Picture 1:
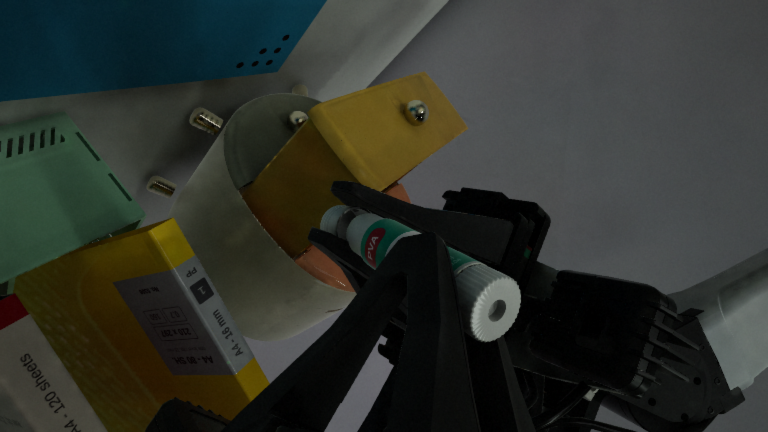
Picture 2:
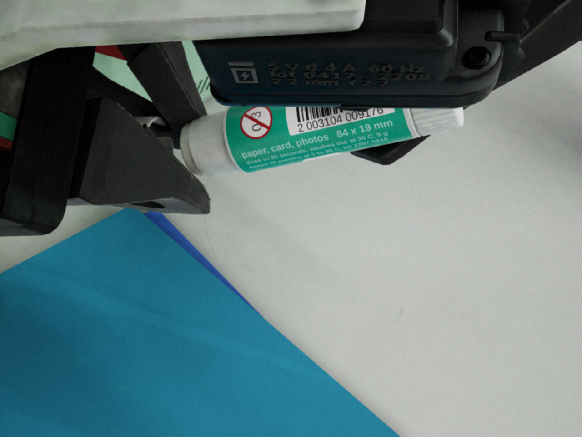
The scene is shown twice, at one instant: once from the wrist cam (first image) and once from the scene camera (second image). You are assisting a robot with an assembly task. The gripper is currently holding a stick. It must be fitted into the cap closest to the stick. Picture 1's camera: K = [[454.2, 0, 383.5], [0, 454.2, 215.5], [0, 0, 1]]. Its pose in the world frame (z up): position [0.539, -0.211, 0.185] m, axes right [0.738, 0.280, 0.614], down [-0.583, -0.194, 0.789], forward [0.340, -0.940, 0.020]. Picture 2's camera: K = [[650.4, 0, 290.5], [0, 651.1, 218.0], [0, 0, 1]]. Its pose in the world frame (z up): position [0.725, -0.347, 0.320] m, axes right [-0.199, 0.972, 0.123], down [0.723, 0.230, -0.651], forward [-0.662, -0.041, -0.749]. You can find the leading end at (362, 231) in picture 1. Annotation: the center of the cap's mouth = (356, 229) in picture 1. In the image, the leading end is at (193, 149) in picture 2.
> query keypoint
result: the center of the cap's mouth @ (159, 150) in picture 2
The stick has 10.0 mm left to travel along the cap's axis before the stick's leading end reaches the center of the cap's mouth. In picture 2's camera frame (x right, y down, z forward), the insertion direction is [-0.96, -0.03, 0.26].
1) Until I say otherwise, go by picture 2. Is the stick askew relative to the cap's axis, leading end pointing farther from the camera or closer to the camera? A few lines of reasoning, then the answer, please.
If it were straight, the stick would be seen about 66° from end-on
It's seen about 61° from end-on
Its tail end leans 66 - 61 = 5° closer to the camera, so its leading end points farther from the camera
Answer: Farther
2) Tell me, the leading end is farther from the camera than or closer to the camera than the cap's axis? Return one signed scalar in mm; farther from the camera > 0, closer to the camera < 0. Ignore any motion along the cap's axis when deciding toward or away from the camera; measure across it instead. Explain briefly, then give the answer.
Picture 2: leading end at (193, 149), cap at (159, 150)
Picture 1: leading end at (362, 231), cap at (356, 229)
Let g be the gap along the axis, d the offset away from picture 2's camera, and s the offset downward in picture 2
s ≈ -0.2 mm
In picture 2 it looks 9.7 mm out along the axis: 0.89 g + 0.45 d = 9.7
In picture 1 it looks 2.5 mm out along the axis: 0.4 g - 0.91 d - 0.09 s = 2.5
Solving: g = 10.0 mm, d = 1.7 mm
Answer: 1.7
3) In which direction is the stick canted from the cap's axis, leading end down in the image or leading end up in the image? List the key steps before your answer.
Leading end at (193, 149)
50 mm back along its center line: (357, 112)
If it were straight, that would be at (364, 149)
The difference has a component of 37.1 px up in the image
At about 3.8 px/mm, that's 37.1 / 3.8 = 9.8 mm
Its tail end leans asin(9.8 / 50) = 11° that way, so its leading end points down in the image
Answer: Down
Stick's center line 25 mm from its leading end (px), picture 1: (395, 251)
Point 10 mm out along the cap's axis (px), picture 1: (366, 231)
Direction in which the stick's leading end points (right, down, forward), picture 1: [-0.51, -0.25, 0.82]
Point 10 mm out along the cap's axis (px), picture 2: (190, 150)
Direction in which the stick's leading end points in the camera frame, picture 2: [-0.91, 0.16, 0.38]
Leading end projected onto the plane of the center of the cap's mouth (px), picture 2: (161, 149)
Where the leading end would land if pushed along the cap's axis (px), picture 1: (353, 229)
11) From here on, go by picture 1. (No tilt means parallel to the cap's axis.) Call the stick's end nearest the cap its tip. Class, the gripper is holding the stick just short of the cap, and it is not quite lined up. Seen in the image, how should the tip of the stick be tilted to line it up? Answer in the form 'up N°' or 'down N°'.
down 11°
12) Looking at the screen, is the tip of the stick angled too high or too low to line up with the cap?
Too high
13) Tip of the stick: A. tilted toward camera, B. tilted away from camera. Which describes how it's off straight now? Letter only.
A
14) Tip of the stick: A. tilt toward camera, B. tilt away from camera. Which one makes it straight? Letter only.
B
